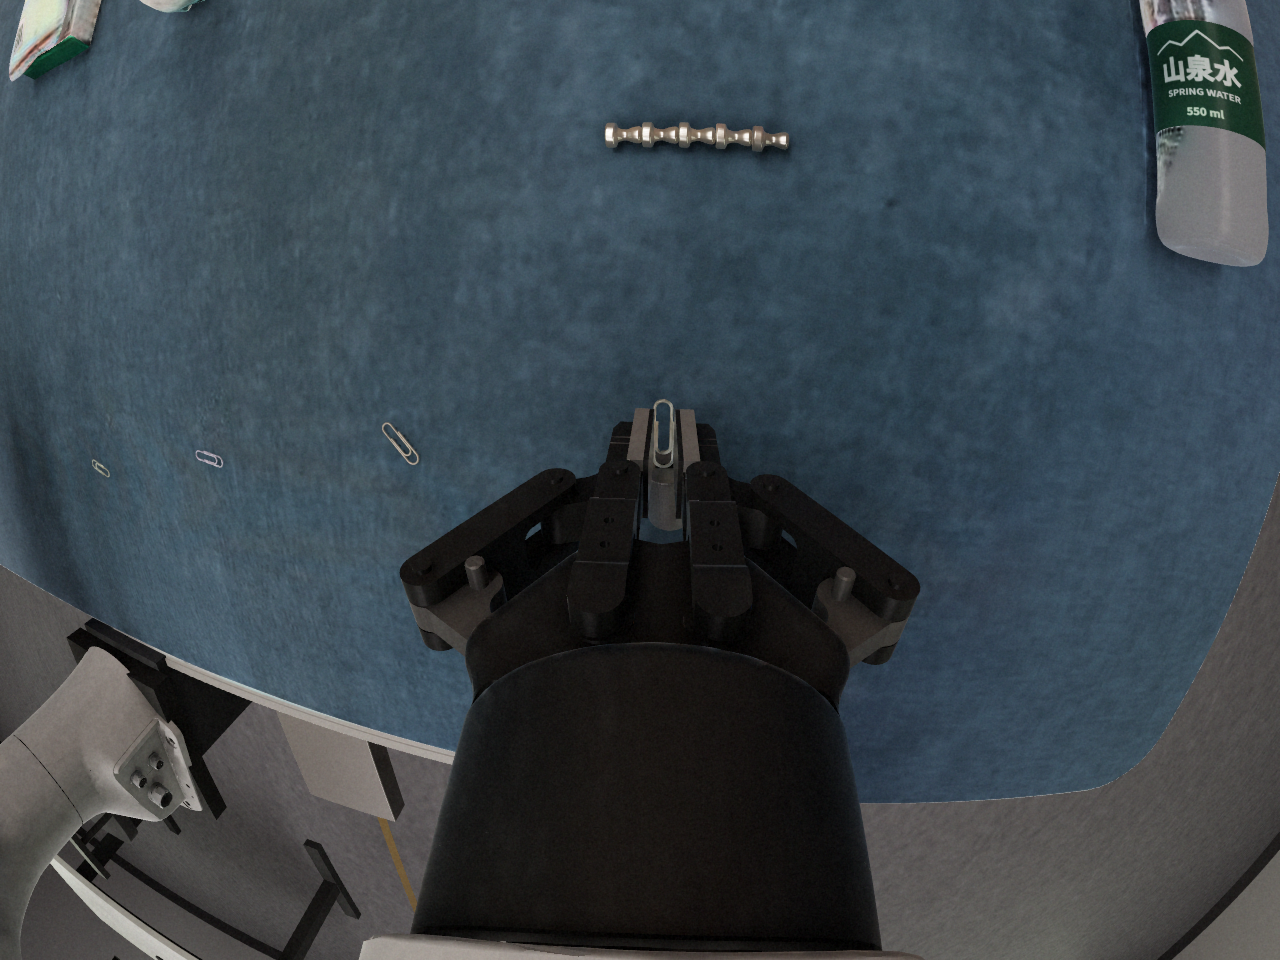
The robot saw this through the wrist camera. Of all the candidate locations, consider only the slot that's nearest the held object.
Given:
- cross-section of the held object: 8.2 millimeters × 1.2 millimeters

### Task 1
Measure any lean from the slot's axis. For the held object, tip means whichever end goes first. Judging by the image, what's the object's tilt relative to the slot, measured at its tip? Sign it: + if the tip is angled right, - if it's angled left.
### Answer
-5°
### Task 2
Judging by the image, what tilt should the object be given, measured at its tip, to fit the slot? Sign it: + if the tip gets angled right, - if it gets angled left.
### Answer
5°
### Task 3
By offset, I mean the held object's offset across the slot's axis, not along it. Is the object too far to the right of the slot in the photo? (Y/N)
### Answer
N
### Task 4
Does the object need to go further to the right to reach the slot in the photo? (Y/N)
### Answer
Y
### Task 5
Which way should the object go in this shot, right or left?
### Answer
It should go right.
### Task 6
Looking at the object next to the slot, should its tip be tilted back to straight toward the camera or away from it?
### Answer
Its tip should be tilted back away from the camera.
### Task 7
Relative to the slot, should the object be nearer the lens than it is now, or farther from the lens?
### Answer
Farther
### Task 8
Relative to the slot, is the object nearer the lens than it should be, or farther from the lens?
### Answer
Nearer
